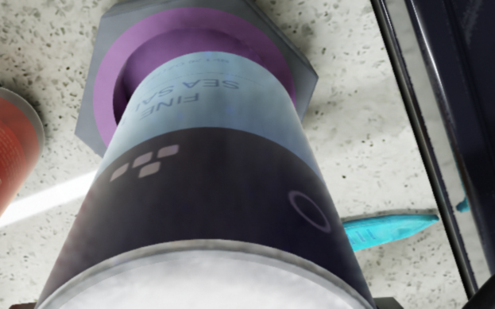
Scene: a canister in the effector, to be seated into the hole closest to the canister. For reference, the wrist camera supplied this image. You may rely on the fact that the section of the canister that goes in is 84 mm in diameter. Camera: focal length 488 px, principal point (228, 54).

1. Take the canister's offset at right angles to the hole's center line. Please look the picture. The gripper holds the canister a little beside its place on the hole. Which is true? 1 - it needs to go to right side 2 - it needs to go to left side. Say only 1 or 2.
2
